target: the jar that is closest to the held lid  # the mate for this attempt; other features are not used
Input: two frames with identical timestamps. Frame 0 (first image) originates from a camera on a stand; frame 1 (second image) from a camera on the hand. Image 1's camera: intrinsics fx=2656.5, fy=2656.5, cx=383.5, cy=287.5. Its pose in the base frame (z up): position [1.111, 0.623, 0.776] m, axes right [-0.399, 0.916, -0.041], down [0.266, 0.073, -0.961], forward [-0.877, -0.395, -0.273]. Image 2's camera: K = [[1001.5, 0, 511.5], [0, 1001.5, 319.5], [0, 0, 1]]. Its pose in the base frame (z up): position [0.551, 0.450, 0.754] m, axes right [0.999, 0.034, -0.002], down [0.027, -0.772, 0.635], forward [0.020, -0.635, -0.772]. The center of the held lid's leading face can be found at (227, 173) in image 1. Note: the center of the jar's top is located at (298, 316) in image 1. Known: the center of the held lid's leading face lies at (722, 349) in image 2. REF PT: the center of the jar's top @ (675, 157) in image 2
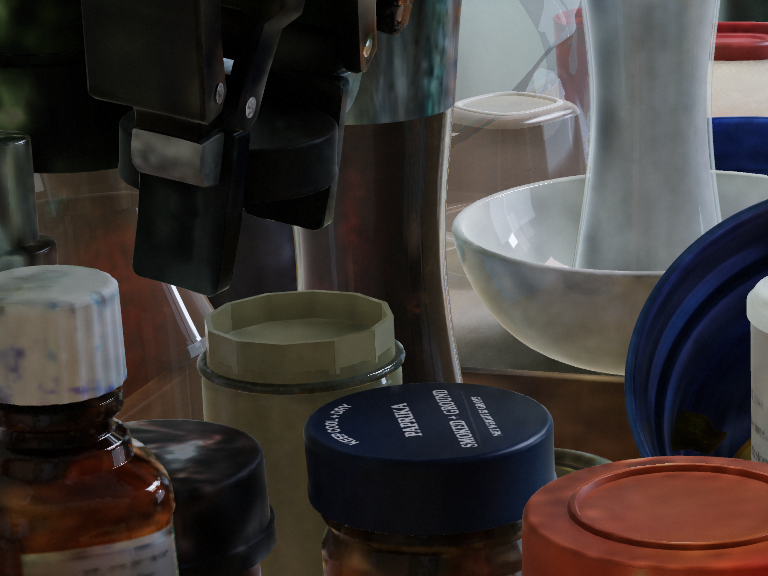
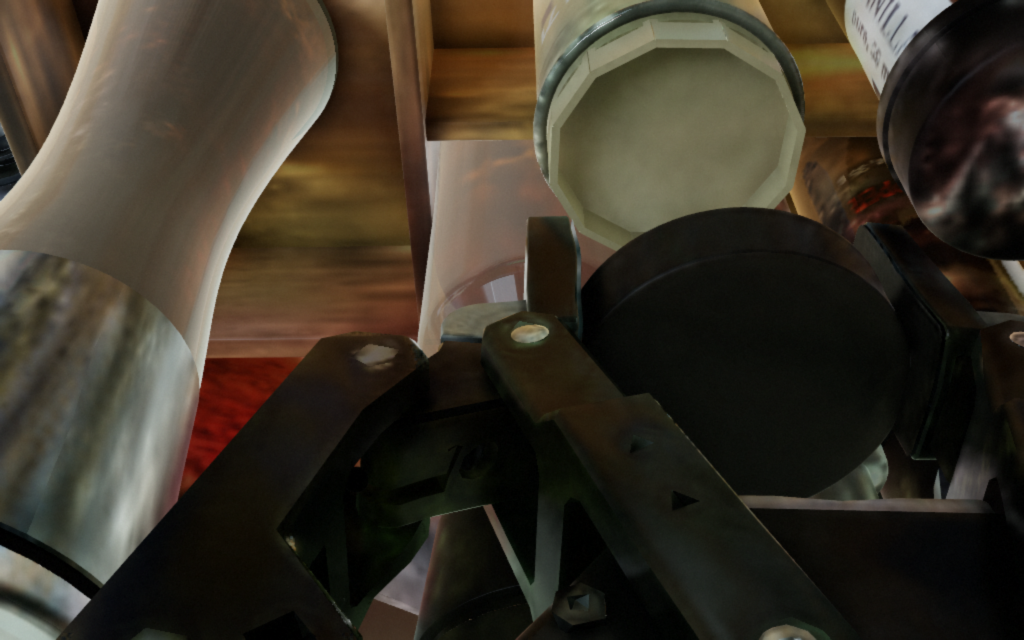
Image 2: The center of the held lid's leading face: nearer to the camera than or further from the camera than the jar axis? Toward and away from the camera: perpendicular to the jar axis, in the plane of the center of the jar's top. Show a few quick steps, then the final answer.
Image 2: leading end at (722, 349), jar at (675, 157)
Image 1: leading end at (227, 173), jar at (298, 316)
Let g be the gap along the axis, d the offset away from image 2's camera, and s the offset to the right in image 2
s ≈ 0.0 mm
In image 2 it looks 30.3 mm out along the axis: 0.52 g + 0.85 d = 30.3
In image 1 it looks 33.4 mm out along the axis: 0.96 g + 0.03 d - 0.28 s = 33.4
Solving: g = 34.3 mm, d = 14.6 mm
Answer: further

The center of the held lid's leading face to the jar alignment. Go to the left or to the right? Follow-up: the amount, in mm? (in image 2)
0.0 mm

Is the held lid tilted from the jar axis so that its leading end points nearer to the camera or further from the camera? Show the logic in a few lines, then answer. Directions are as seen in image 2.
Leading end at (722, 349)
10 mm back along its center line: (734, 390)
If it were straight, that would be at (732, 394)
The difference has a component of 3.5 px nearer to the camera
At about 4.87 px/mm, that's 3.5 / 4.87 = 0.7 mm
Its tail end leans asin(0.7 / 10) = 4° that way, so its leading end points further from the camera
Answer: further

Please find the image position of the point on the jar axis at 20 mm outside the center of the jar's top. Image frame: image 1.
(294, 232)

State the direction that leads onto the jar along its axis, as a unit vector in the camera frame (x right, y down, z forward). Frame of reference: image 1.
[0.04, 0.96, 0.27]

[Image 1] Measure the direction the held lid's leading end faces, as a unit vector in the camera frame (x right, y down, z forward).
[-0.03, 0.95, 0.31]

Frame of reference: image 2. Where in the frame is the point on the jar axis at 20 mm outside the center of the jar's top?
(690, 222)

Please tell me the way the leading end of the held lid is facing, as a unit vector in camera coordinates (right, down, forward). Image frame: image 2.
[0.00, -0.57, 0.82]

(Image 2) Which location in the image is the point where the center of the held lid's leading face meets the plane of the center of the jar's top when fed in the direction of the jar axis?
(691, 224)

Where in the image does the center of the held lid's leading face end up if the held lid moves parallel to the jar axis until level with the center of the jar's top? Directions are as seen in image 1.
(236, 317)

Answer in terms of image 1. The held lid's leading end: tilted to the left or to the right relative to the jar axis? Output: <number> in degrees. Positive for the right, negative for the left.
-4
